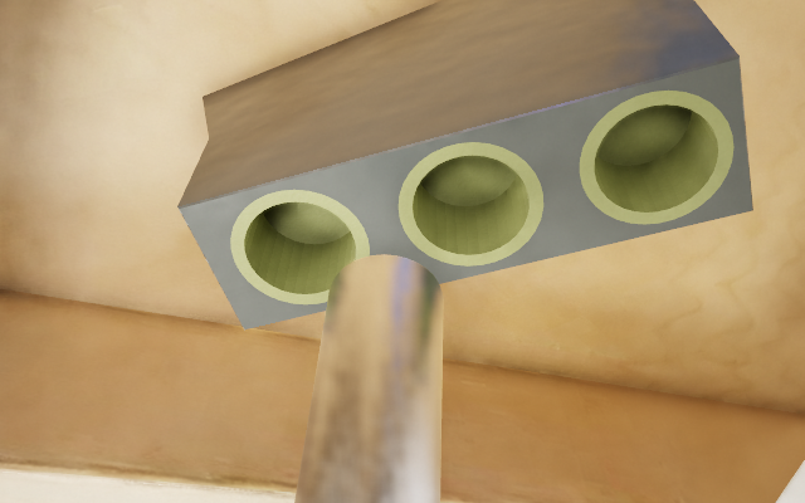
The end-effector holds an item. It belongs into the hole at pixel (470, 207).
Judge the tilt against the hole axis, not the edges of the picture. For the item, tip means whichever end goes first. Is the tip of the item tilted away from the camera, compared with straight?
No

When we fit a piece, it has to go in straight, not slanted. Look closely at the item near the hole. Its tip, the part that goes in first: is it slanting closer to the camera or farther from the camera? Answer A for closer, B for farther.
A

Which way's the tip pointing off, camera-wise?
Toward the camera.

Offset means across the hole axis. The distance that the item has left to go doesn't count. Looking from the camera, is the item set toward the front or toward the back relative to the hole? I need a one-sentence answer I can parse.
It is set toward the back.

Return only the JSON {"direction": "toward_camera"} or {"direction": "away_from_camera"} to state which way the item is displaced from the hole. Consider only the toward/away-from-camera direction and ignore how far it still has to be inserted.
{"direction": "away_from_camera"}

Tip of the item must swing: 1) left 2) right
1

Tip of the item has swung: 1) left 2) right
2

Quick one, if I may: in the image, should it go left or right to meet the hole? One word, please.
right

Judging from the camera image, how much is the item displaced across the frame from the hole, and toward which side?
20.4 mm toward the left
